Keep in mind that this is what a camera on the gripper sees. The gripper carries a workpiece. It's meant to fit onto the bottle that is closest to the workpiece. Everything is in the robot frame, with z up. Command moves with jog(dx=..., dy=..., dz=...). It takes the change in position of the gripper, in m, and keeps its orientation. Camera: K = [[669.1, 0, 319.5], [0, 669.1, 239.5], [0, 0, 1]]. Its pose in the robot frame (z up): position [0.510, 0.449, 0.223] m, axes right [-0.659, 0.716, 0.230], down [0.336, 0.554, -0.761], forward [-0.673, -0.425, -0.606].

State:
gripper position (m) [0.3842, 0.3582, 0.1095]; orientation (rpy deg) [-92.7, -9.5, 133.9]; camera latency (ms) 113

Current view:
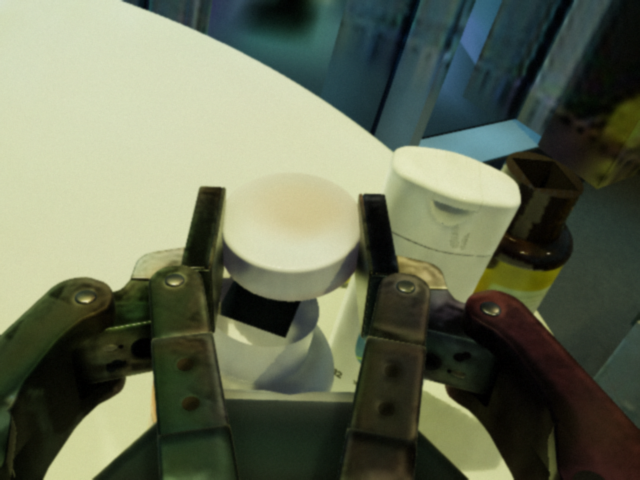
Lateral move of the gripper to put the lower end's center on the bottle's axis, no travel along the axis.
jog(dx=0.0079, dy=0.0004, dz=0.0000)
